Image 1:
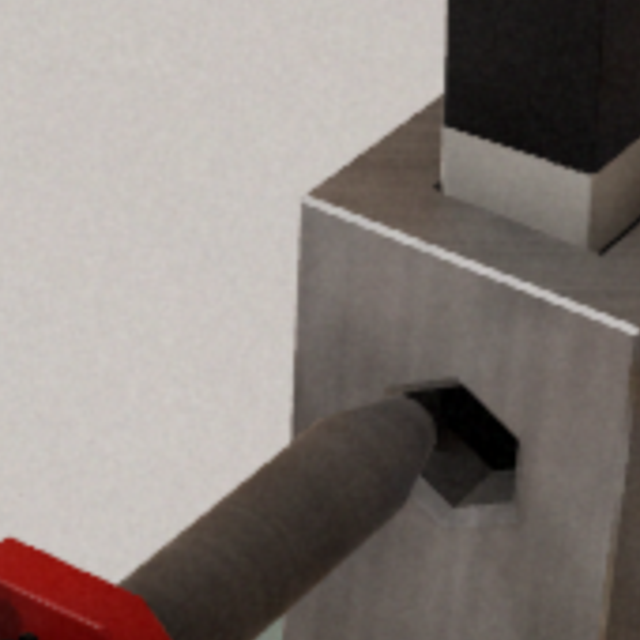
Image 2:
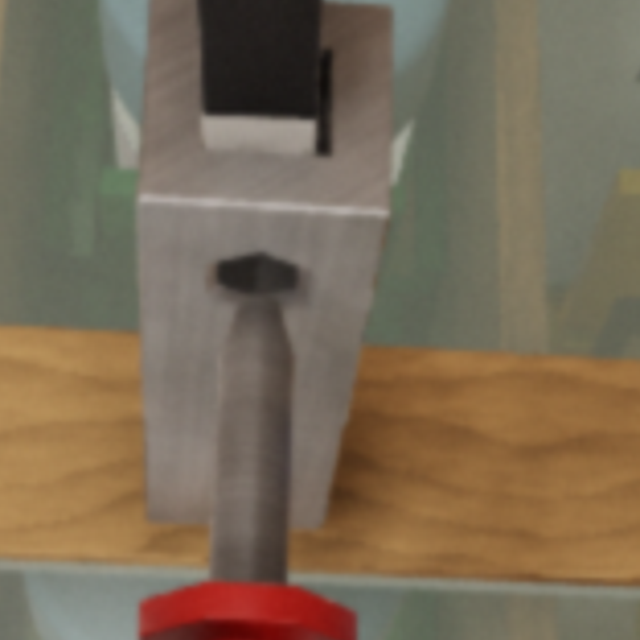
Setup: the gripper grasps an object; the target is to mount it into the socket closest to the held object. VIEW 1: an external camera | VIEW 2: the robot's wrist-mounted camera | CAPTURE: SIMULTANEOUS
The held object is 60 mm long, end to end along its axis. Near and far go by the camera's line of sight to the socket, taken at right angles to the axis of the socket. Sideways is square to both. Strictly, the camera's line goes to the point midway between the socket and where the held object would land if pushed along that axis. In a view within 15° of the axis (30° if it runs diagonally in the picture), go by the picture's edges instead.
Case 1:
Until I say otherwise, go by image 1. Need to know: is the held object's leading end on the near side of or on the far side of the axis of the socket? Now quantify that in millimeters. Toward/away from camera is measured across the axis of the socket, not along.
3.9 mm to the near side

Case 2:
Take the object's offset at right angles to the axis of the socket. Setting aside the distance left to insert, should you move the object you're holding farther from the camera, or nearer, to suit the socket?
Farther

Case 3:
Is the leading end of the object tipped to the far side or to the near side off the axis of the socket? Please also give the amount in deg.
0°

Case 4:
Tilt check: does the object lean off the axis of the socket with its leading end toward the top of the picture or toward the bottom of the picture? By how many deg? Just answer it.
1° down
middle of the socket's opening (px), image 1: (450, 453)
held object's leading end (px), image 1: (410, 422)
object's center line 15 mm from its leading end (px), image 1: (237, 569)
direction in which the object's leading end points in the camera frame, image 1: [0.42, -0.49, 0.76]
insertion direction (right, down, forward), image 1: [0.42, -0.50, 0.76]
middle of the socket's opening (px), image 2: (257, 281)
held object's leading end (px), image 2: (259, 302)
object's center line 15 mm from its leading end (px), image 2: (252, 472)
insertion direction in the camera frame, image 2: [0.01, -0.93, 0.37]
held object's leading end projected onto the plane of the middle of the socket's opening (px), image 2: (260, 253)
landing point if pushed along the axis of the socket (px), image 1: (457, 381)

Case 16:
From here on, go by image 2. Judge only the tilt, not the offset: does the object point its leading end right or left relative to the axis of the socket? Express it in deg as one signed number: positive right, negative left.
0

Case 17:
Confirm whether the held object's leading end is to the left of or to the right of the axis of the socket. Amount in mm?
0.2 mm right
